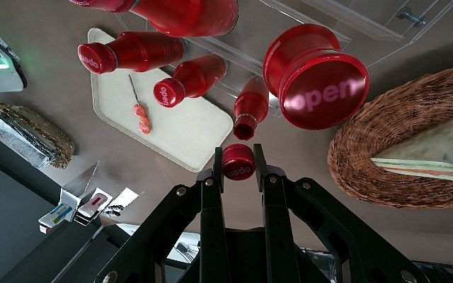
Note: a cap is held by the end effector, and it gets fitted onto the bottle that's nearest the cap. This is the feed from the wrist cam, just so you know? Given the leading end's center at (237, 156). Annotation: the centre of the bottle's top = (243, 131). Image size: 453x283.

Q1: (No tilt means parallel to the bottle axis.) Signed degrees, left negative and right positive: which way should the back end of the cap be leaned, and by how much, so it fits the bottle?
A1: -13°

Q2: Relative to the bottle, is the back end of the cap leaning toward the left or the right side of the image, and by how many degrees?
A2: Toward the right side, 13 degrees

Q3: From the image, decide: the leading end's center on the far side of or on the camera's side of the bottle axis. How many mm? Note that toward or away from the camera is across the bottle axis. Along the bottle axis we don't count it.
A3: Far side, 4.0 mm
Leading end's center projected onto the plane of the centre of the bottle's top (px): (243, 135)
